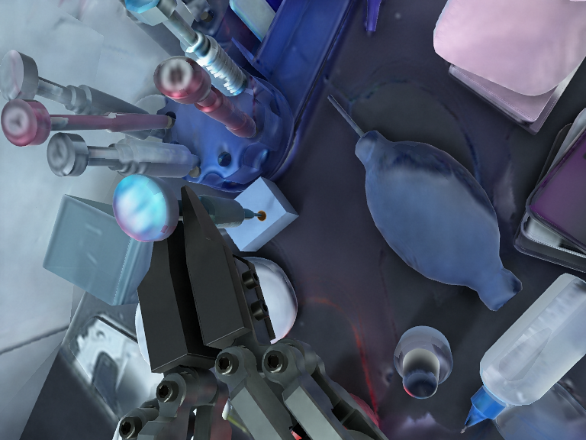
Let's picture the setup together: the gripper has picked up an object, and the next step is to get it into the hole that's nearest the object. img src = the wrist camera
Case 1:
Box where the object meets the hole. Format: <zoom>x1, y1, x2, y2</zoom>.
<zoom>220, 170, 320, 270</zoom>
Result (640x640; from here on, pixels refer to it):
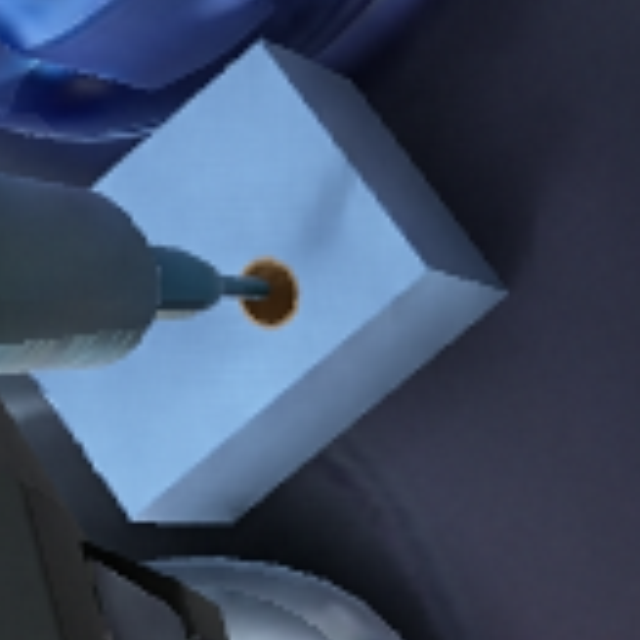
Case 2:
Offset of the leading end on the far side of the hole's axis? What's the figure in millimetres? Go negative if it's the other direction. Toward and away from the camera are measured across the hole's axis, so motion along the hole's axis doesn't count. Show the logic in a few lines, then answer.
Leading end at (268, 289), hole at (268, 293)
Gap along the axis ≈ 5.4 mm
Pushed straight in, it lands at (290, 294)
Its miss has a component of 21.5 px nearer to the camera
Scale that way ≈ 10.31 px/mm
Offset = 21.5 / 10.31 = 2.1 mm
Answer: -2.1
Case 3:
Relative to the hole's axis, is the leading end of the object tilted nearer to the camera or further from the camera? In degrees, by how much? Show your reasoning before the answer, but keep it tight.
If it were straight, the object would be seen about 22° from end-on
It's seen about 17° from end-on
Its back end leans 22 - 17 = 5° nearer to the camera, so its leading end points further from the camera
Answer: further, 5°
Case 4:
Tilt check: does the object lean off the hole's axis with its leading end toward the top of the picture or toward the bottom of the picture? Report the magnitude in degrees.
up, 3°
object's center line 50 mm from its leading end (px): (60, 276)
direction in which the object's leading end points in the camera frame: [0.22, 0.01, 0.98]
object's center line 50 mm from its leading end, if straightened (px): (7, 227)
